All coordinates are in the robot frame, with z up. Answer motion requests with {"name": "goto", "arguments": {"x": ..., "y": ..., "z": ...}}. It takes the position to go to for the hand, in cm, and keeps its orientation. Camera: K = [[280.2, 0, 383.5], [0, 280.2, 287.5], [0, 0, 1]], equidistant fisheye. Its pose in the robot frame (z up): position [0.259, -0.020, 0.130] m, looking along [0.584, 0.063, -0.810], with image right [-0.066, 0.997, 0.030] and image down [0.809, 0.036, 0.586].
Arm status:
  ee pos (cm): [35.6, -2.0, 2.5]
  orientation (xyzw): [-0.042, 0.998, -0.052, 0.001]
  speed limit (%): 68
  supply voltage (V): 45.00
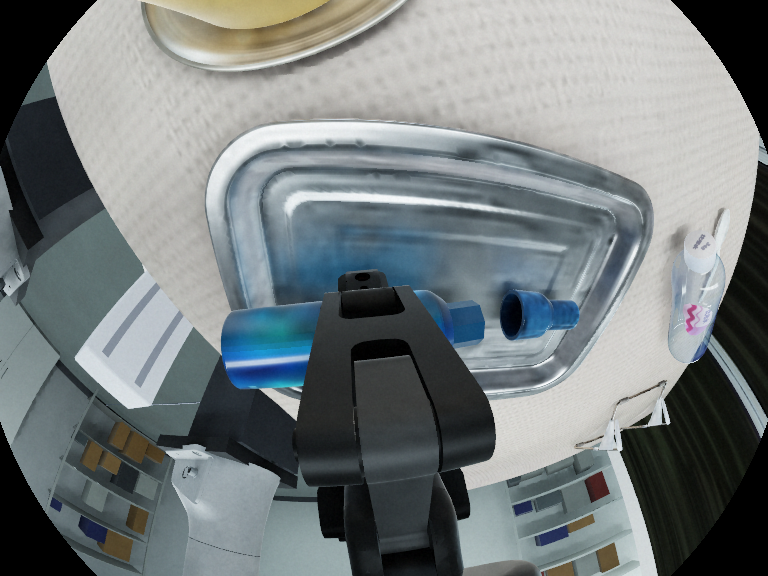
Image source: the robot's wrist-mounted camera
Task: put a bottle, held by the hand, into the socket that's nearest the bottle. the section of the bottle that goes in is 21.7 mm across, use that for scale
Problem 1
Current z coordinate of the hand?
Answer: 2.5
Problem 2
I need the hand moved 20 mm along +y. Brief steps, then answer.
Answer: Now at [35.6, -2.0, 2.5]
Move by [0.0, 2.0, 0.0]
x: 35.6 + 0.0 = 35.6
y: -2.0 + 2.0 = 0.0
z: 2.5 + 0.0 = 2.5
Answer: {"name": "goto", "arguments": {"x": 35.6, "y": 0.0, "z": 2.5}}
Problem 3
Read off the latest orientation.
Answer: [-0.042, 0.998, -0.052, 0.001]
